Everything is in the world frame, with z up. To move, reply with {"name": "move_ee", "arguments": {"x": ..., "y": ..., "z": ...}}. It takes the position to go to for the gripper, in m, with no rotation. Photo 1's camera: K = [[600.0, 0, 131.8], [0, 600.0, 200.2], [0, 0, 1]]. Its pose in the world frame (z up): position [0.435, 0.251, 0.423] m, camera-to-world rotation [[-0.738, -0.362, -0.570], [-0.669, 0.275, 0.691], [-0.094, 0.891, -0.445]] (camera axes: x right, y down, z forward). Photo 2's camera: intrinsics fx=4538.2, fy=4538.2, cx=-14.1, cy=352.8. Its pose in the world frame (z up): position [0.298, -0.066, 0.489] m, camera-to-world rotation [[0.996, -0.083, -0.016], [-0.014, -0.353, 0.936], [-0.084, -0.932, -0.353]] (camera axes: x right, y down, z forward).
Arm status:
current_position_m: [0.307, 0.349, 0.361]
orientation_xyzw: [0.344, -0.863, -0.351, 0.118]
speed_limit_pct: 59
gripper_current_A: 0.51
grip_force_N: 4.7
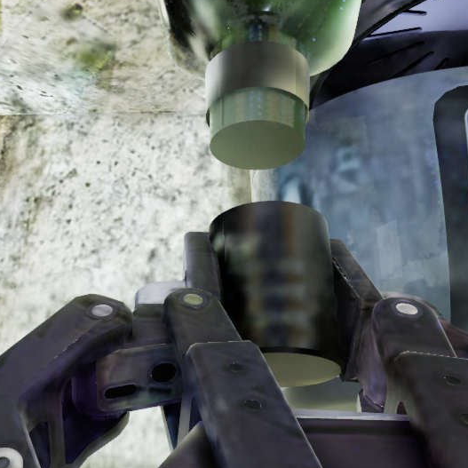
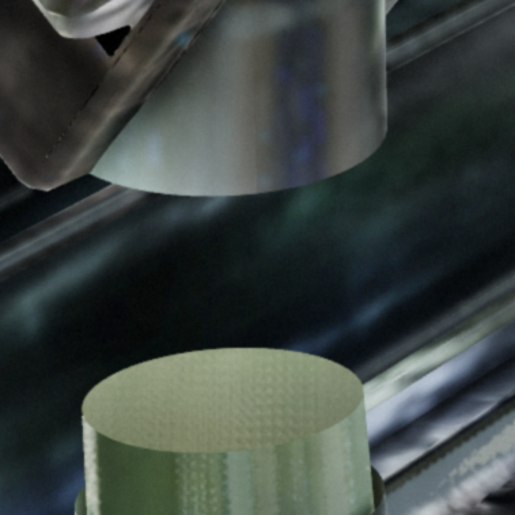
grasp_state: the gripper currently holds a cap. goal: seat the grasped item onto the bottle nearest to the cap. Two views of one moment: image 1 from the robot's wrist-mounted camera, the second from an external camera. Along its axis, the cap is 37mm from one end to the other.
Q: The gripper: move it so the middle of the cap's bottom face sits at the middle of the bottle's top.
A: {"name": "move_ee", "arguments": {"x": 0.305, "y": 0.354, "z": 0.332}}

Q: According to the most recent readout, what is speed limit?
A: 59%

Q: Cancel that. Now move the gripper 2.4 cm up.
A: {"name": "move_ee", "arguments": {"x": 0.307, "y": 0.349, "z": 0.385}}
